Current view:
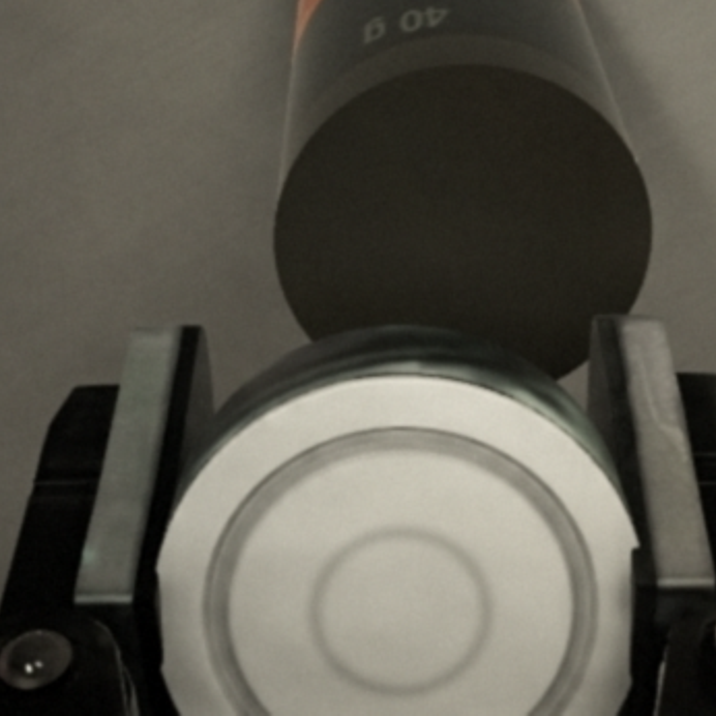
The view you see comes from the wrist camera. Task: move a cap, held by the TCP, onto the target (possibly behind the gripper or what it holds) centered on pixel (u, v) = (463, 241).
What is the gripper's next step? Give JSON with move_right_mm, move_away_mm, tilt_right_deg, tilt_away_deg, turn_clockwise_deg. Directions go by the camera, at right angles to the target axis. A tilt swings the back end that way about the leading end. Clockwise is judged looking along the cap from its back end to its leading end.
{"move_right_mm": 8.1, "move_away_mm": -10.7, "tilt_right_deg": 0, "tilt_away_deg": 10, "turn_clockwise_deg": 0}
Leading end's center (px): (400, 543)
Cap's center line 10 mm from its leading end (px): (400, 597)
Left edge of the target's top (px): (272, 255)
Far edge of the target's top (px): (473, 406)
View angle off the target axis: 26°
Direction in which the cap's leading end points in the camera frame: [-0.03, -0.20, 0.98]
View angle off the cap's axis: 25°
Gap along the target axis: 37.3 mm
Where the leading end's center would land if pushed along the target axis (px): (394, 336)
